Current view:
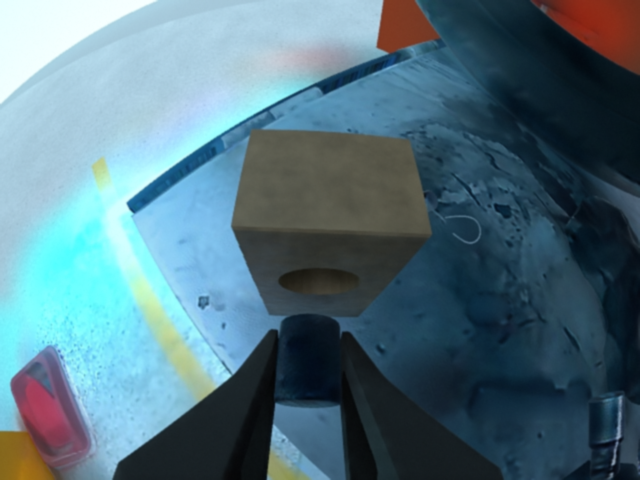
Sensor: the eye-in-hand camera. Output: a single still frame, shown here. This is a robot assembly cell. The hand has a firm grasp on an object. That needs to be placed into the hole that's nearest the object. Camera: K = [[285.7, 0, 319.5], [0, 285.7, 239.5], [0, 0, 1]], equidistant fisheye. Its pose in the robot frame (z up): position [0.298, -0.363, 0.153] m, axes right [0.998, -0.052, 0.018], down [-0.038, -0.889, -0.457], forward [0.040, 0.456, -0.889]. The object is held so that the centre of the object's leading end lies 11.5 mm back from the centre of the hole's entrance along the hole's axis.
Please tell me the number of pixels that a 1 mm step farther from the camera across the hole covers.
0.9

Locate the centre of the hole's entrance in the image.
(319, 283)

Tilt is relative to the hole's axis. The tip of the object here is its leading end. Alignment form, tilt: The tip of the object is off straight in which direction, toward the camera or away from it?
The tip is off straight by 13° away from the camera.

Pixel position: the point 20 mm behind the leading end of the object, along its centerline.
(308, 374)

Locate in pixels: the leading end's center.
(309, 325)

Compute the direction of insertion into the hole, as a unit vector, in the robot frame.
[0.06, 1.00, 0.00]

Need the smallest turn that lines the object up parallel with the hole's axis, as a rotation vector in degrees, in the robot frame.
[13, -1, 1]

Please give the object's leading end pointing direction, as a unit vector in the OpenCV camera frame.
[0.01, -0.76, 0.65]

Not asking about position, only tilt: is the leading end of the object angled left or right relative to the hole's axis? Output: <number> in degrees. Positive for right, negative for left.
1

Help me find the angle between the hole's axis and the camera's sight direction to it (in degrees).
71

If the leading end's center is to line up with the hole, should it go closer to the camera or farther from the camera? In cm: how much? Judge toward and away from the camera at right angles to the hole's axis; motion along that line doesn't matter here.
1.96 cm closer

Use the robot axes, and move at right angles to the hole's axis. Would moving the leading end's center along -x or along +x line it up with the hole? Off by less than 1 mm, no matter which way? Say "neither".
+x

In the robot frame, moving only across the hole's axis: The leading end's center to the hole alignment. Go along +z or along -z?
+z

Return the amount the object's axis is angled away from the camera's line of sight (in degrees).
67

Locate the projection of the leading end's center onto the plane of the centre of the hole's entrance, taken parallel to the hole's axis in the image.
(310, 298)

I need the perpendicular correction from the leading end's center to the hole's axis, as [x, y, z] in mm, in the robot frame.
[3.4, -0.2, 19.5]

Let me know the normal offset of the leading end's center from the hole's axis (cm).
1.98
